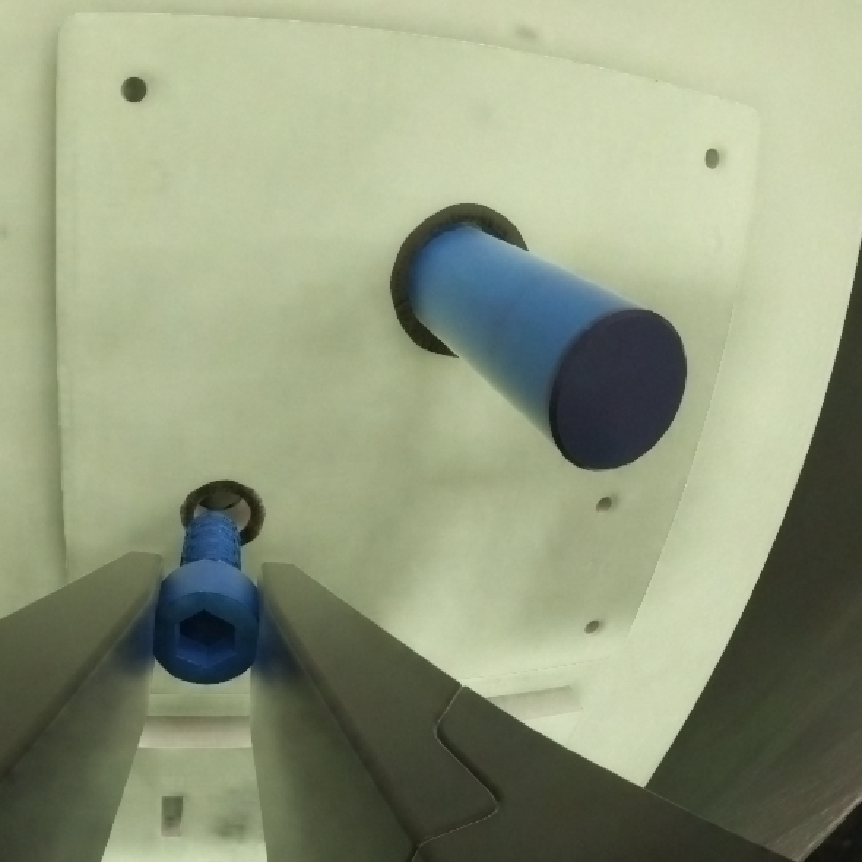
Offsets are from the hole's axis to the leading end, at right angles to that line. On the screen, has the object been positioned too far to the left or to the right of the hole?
It has been positioned too far to the left.

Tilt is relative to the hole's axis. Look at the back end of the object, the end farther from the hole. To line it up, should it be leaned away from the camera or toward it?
Away

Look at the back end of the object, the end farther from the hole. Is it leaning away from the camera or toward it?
Toward it

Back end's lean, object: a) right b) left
b

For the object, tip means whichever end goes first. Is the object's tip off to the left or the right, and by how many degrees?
The right, 4°

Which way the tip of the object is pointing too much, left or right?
It points too much to the right.

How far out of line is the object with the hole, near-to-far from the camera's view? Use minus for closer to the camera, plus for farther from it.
-1.0 mm

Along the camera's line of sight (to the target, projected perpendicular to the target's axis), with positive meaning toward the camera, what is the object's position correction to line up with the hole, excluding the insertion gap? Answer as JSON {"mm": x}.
{"mm": -1.0}

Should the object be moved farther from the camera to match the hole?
Yes
